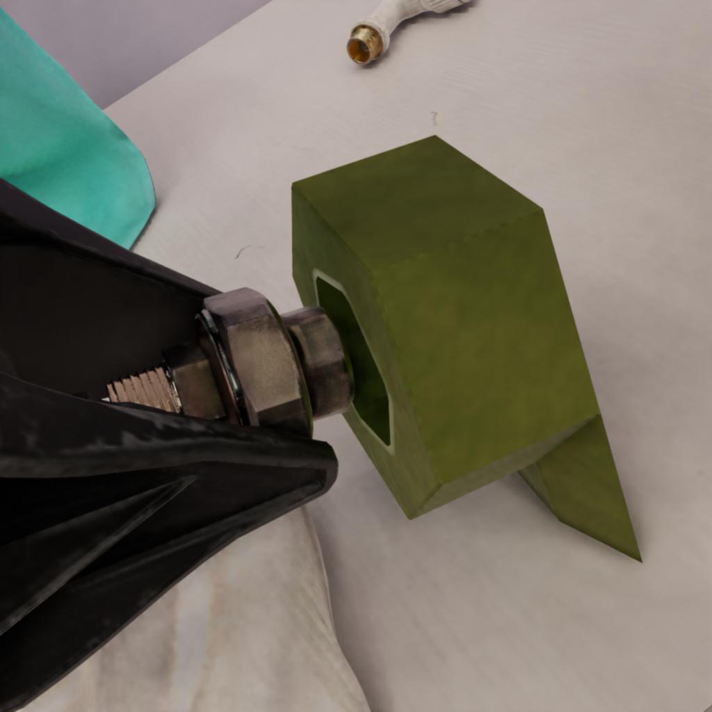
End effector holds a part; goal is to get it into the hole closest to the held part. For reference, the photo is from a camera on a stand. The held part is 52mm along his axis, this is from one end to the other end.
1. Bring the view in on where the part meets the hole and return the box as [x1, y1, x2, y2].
[100, 140, 490, 530]
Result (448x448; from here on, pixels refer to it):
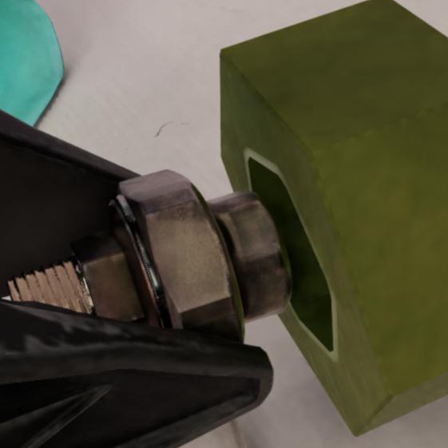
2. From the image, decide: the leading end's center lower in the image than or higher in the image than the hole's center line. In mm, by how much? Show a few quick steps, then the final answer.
Leading end at (268, 248), hole at (289, 253)
Gap along the axis ≈ 4.4 mm
Pushed straight in, it lands at (287, 240)
Its miss has a component of 13.2 px toward the top of the picture
Scale that way ≈ 4.69 px/mm
Offset = 13.2 / 4.69 = 2.8 mm
Final answer: higher, 2.8 mm
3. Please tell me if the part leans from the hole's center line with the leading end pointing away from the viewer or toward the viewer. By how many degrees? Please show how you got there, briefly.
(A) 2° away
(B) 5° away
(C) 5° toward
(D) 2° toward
If it were straight, the part would be seen about 79° from end-on
It's seen about 74° from end-on
Its rear end leans 79 - 74 = 5° toward the viewer, so its leading end points away from the viewer
Final answer: B
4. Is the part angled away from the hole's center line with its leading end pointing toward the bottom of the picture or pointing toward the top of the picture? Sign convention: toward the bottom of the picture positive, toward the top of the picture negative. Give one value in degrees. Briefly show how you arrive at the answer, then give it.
Leading end at (268, 248)
30 mm back along its center line: (130, 292)
If it were straight, that would be at (132, 301)
The difference has a component of 9.9 px toward the top of the picture
At about 4.99 px/mm, that's 9.9 / 4.99 = 2.0 mm
Its rear end leans asin(2.0 / 30) = 4° that way, so its leading end points toward the bottom of the picture
Final answer: 4
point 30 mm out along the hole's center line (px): (157, 306)
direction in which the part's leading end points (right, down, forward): [0.91, -0.29, 0.30]
